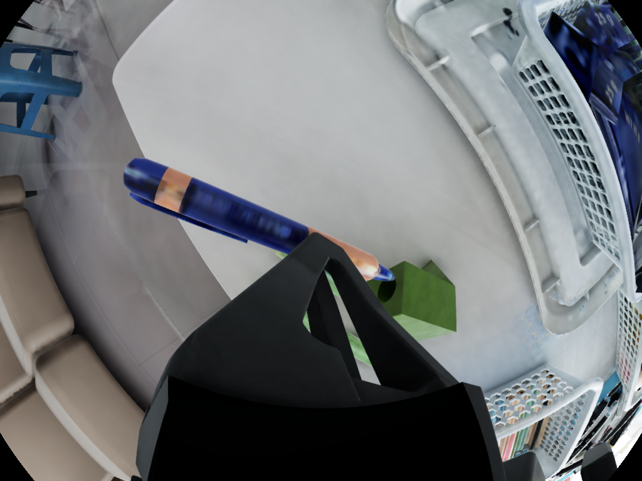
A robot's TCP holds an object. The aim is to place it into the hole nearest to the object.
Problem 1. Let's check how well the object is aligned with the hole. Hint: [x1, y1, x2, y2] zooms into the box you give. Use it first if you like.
[330, 190, 460, 320]
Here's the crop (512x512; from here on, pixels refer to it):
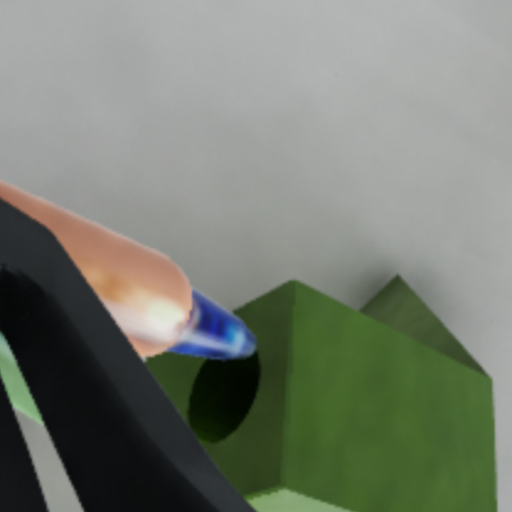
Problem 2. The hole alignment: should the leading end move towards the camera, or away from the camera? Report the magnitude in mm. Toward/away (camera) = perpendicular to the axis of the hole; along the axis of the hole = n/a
5.1 mm away
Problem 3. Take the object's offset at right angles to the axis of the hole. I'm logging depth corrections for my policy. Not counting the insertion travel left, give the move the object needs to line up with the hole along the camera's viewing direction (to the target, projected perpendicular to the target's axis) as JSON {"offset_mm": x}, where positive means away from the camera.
{"offset_mm": 5.1}
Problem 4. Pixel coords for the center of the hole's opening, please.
(223, 390)
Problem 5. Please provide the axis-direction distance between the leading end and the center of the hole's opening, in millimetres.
2.8
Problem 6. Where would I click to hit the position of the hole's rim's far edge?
(195, 377)
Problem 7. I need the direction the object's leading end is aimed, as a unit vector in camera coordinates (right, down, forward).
[0.81, 0.33, 0.48]
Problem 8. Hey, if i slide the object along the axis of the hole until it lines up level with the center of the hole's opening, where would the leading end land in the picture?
(263, 352)
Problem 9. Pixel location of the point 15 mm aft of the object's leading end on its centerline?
(165, 314)
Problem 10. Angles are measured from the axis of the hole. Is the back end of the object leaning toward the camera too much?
Yes
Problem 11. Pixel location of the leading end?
(247, 345)
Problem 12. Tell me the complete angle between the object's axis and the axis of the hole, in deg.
11.7
